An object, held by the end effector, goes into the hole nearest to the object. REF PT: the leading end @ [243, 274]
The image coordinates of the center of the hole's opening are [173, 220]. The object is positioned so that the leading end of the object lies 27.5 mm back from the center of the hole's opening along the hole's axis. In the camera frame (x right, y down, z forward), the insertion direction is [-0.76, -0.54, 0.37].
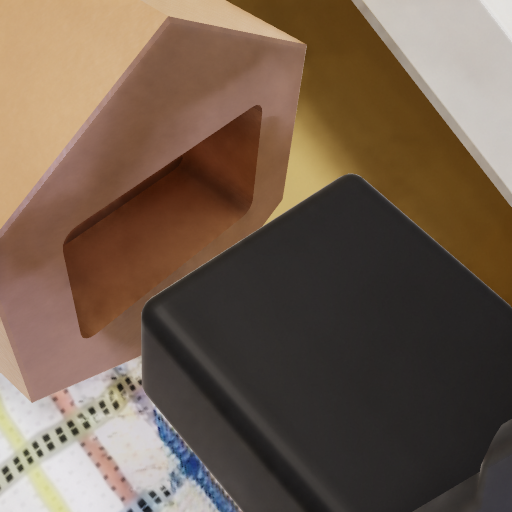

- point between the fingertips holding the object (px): [443, 477]
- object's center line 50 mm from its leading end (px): [372, 406]
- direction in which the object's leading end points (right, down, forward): [-0.66, -0.66, 0.36]
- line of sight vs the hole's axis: 61°
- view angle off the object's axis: 70°
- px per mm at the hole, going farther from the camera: 1.6
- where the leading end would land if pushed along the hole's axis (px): [173, 223]
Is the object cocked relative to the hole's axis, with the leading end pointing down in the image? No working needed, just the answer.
no
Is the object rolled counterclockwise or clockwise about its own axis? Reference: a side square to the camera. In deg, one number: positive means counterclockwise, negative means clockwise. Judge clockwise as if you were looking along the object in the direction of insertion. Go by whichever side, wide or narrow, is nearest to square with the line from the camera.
-28
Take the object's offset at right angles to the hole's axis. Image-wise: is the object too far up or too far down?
Too far down
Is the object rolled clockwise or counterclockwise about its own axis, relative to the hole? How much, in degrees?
counterclockwise, 1°
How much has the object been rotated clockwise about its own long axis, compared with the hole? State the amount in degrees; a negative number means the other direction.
-1
